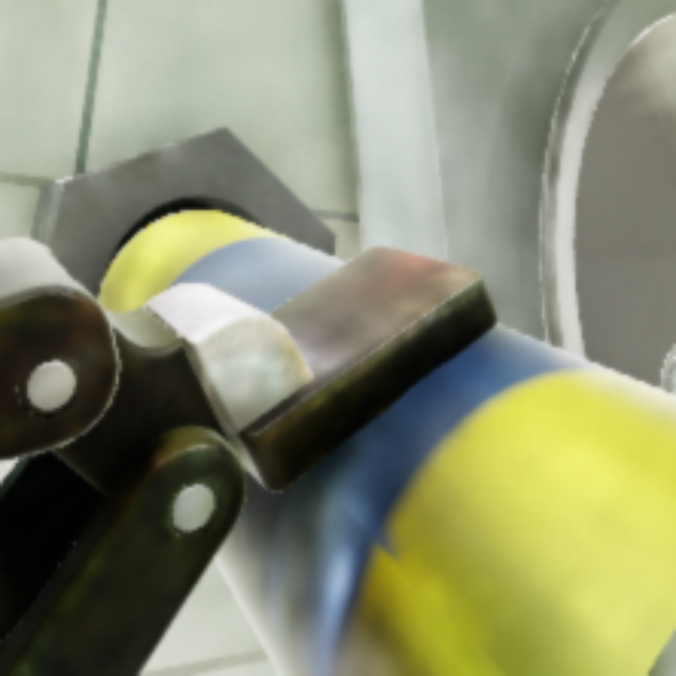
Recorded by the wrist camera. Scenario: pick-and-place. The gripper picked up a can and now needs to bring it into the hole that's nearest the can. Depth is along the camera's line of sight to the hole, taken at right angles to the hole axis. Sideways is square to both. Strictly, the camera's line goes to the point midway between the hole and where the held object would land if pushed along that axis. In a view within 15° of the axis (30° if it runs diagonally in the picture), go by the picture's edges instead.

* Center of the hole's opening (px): (200, 300)
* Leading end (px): (193, 307)
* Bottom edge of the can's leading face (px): (159, 405)
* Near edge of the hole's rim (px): (105, 273)
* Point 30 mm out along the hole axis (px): (249, 312)
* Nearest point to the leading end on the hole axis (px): (209, 302)
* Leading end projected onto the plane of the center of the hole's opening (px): (184, 305)
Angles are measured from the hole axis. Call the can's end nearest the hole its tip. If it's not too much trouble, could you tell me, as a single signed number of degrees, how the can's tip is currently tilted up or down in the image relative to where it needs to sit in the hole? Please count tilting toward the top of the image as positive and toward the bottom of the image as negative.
+11°
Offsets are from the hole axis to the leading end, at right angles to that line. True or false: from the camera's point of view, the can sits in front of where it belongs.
True
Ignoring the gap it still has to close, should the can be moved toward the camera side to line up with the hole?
No
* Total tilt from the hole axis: 11°
